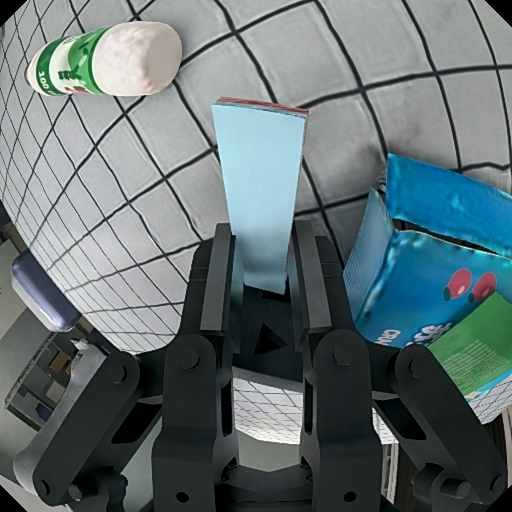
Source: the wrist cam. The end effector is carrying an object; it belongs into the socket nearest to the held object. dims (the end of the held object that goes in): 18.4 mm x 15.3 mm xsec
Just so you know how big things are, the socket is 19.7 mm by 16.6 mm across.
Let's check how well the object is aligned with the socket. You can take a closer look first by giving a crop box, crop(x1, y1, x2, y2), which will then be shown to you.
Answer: crop(180, 120, 410, 350)
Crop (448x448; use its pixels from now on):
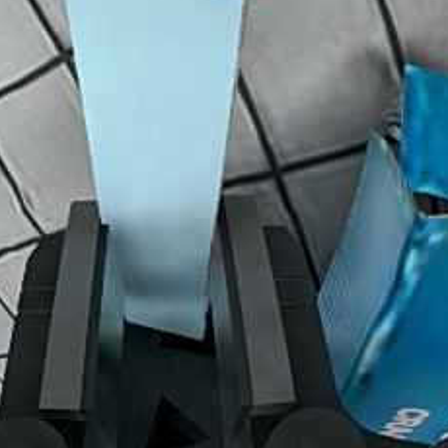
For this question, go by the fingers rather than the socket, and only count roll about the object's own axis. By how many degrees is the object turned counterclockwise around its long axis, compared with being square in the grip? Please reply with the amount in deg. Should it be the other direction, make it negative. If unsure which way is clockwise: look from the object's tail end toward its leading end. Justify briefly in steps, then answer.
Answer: Across its leading end, its midline runs from (133, 289) to (210, 308)
Square in the fingers, that would run from (131, 300) to (211, 297)
So it's rolled about 17° clockwise
So: -17
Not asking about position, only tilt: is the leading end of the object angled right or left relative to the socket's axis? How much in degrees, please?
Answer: 0 degrees
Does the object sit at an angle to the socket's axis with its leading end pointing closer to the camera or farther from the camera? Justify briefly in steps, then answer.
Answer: Leading end at (171, 298)
50 mm back along its center line: (165, 151)
If it were straight, that would be at (167, 102)
The difference has a component of 42.3 px closer to the camera
At about 4.1 px/mm, that's 42.3 / 4.1 = 10.3 mm
Its tail end leans asin(10.3 / 50) = 12° that way, so its leading end points farther from the camera
So: Farther
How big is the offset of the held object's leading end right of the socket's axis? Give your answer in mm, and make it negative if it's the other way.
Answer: -6.6
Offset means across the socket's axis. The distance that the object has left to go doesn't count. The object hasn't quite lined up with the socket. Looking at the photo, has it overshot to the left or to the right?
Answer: It has overshot to the left.
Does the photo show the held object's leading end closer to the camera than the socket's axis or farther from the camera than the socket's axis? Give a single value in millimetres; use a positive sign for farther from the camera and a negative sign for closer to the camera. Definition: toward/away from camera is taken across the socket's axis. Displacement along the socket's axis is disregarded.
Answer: 3.4
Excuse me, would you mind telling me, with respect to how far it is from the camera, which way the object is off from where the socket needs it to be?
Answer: Too far from the camera
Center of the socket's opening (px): (200, 321)
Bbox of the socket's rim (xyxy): [148, 284, 247, 361]
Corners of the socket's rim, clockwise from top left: (166, 284), (247, 299), (236, 361), (148, 343)
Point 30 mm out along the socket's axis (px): (207, 230)
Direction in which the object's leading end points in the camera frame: [0.06, 0.44, 0.89]
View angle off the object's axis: 22 degrees
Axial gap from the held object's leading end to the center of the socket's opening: 3.6 mm
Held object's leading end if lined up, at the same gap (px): (200, 312)
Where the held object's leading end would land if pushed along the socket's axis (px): (171, 307)
